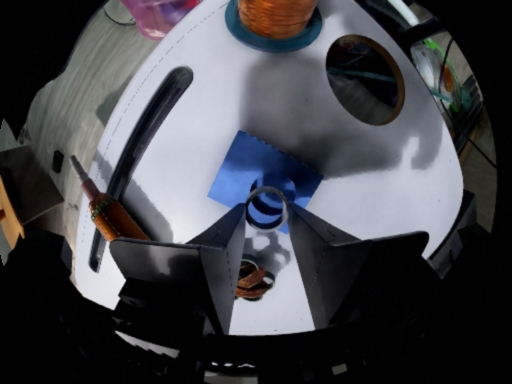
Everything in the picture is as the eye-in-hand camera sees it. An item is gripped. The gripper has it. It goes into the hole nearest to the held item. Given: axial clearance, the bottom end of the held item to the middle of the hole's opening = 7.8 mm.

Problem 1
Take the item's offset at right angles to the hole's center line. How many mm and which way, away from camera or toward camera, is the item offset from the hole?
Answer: 4.5 mm away from the camera.

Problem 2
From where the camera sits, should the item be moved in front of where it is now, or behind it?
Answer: in front

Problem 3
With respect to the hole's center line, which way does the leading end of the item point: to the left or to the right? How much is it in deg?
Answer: left, 3°

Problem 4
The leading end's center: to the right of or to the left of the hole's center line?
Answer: left

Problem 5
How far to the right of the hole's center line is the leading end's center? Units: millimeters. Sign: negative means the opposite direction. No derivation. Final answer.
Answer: -6.1
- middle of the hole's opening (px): (273, 194)
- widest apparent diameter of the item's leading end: 42 px
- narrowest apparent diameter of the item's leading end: 40 px
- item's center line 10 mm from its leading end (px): (267, 211)
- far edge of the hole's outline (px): (276, 215)
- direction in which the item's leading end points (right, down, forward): [-0.02, -0.20, 0.98]
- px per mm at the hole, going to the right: 1.5
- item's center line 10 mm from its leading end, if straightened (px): (266, 213)
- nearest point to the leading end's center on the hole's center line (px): (274, 198)
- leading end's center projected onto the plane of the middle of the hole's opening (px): (265, 202)
